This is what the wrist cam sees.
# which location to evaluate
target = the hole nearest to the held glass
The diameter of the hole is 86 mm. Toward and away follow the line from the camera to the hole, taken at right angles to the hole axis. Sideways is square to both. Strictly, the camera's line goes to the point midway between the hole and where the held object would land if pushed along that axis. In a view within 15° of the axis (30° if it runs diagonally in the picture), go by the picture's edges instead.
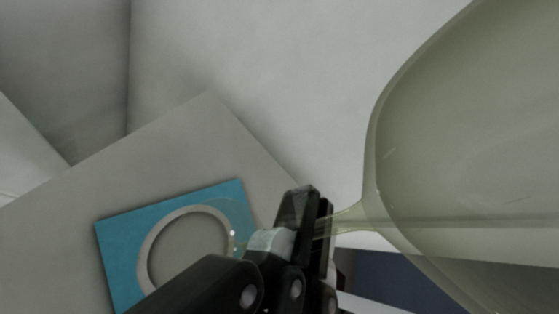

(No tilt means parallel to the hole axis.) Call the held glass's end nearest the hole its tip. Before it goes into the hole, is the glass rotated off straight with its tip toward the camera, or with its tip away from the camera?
It's rotated with its tip toward the camera.
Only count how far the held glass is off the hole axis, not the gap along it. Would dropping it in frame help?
Yes
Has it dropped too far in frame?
No
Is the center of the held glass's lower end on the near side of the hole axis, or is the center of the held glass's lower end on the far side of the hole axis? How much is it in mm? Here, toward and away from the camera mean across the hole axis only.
Near side, 11.1 mm
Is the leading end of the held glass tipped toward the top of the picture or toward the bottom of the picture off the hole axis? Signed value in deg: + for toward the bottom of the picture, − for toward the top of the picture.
14.8
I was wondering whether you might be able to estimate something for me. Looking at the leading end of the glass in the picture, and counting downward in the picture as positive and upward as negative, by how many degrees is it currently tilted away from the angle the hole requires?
+14.8°
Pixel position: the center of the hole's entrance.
[193, 249]
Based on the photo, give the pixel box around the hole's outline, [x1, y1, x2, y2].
[146, 211, 228, 296]
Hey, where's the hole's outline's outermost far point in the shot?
[225, 259]
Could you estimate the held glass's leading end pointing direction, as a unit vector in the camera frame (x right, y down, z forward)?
[-0.72, 0.46, 0.51]
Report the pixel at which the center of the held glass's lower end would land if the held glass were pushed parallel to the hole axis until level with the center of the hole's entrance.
[186, 243]
